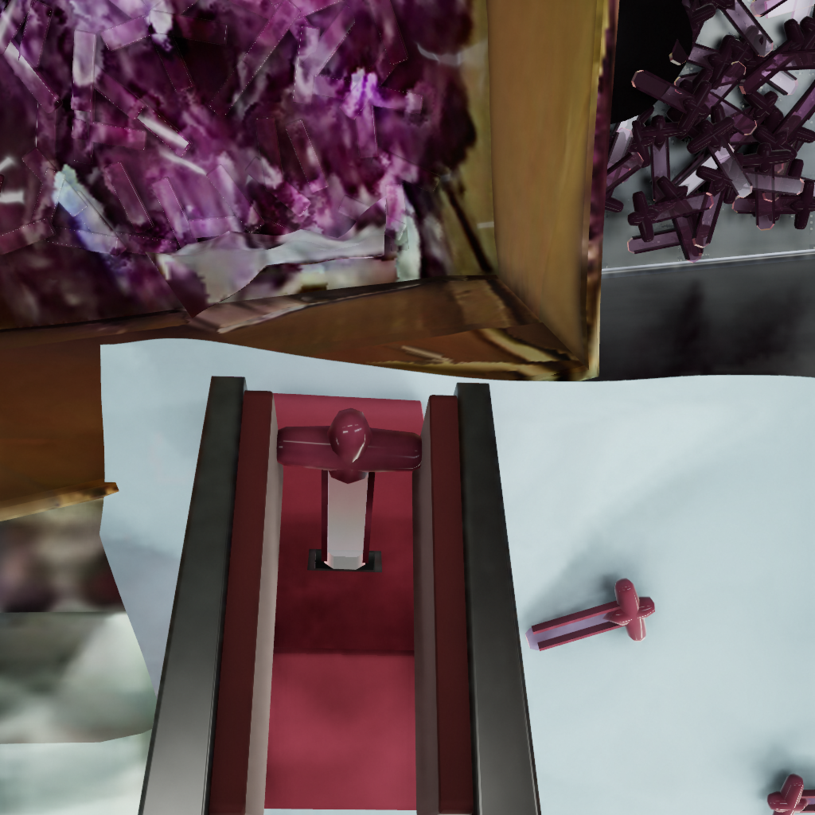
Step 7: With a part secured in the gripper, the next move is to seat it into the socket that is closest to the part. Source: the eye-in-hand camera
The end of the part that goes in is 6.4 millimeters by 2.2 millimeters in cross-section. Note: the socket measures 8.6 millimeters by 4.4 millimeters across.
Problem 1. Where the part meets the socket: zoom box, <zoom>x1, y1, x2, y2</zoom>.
<zoom>170, 290, 460, 580</zoom>
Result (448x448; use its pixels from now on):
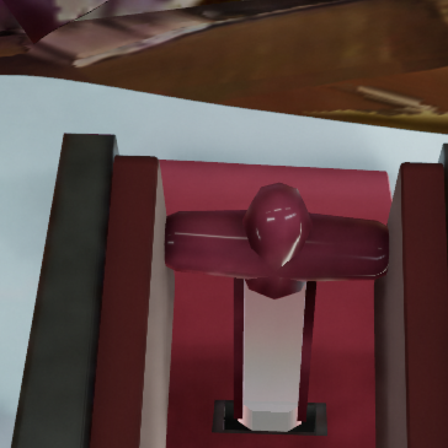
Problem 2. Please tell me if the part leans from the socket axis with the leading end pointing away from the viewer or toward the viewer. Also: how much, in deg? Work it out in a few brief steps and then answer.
If it were straight, the part would be seen about 56° from end-on
It's seen about 31° from end-on
Its back end leans 56 - 31 = 25° toward the viewer, so its leading end points away from the viewer
Answer: Away, 25 degrees
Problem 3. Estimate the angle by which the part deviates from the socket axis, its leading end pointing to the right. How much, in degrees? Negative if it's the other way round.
0
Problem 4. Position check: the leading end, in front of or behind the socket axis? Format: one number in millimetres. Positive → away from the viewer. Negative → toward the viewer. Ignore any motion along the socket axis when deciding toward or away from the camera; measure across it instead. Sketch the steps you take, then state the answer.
Leading end at (270, 421), socket at (270, 417)
Gap along the axis ≈ 1.7 mm
Pushed straight in, it lands at (269, 437)
Its miss has a component of 19.9 px toward the viewer
Scale that way ≈ 6.27 px/mm
Offset = 19.9 / 6.27 = 3.2 mm
Answer: -3.2
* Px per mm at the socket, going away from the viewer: 6.1
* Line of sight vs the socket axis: 56 degrees
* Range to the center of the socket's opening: 12.7 cm
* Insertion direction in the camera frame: [-0.07, 0.91, 0.41]
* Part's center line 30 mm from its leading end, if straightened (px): (284, 112)
